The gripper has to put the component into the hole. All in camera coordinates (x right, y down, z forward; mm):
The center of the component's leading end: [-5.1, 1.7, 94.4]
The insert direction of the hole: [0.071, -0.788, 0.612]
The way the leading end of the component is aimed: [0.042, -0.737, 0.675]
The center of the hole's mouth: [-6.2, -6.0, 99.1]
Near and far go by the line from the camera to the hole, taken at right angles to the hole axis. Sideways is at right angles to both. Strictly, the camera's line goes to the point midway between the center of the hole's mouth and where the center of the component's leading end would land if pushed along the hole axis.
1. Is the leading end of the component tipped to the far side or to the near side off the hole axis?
Far side
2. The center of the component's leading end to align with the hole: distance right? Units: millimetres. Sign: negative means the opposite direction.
-2
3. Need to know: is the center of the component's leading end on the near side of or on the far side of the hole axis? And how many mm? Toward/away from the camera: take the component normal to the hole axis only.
Far side, 1 mm
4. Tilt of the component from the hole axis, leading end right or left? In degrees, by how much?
Left, 1.0 degrees
